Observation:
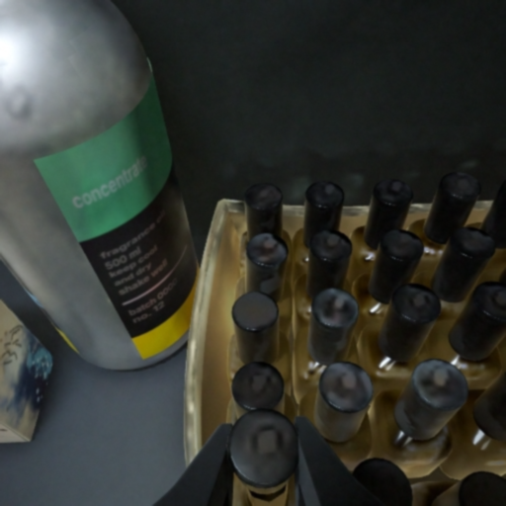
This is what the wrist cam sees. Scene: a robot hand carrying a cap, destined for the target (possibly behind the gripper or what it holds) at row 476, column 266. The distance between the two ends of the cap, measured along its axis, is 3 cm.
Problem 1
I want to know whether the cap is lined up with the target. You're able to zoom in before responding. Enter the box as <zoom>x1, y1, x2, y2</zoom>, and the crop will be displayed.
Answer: <zoom>160, 326, 340, 506</zoom>
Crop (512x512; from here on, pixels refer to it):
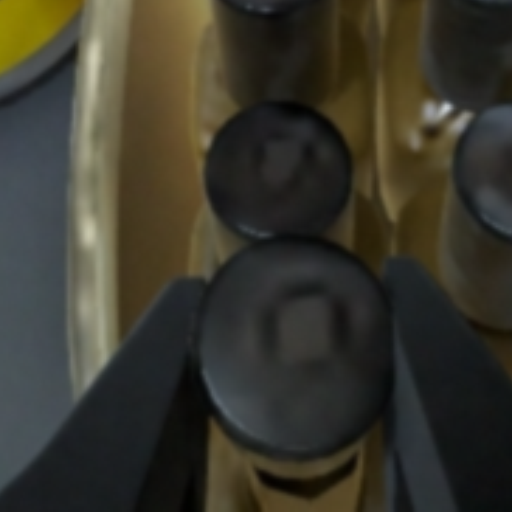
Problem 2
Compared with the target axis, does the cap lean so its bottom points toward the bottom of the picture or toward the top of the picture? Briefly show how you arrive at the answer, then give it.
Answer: Bottom at (296, 383)
20 mm back along its center line: (295, 357)
If it were straight, that would be at (290, 319)
The difference has a component of 36.8 px toward the bottom of the picture
At about 13.05 px/mm, that's 36.8 / 13.05 = 2.8 mm
Its back end leans asin(2.8 / 20) = 8° that way, so its bottom points toward the top of the picture
So: Up
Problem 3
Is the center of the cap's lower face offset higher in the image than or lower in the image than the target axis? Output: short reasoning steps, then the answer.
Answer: Bottom at (296, 383), target at (301, 428)
Gap along the axis ≈ 2.1 mm
Pushed straight on, it lands at (297, 389)
Its miss has a component of 39.8 px toward the top of the picture
Scale that way ≈ 11.55 px/mm
Offset = 39.8 / 11.55 = 3.4 mm
So: Higher
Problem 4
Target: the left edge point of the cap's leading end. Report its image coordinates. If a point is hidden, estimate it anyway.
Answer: (212, 384)
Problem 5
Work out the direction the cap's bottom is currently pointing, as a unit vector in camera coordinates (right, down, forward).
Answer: [0.03, 0.51, 0.86]
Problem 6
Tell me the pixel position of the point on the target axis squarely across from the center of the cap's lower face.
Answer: (301, 423)
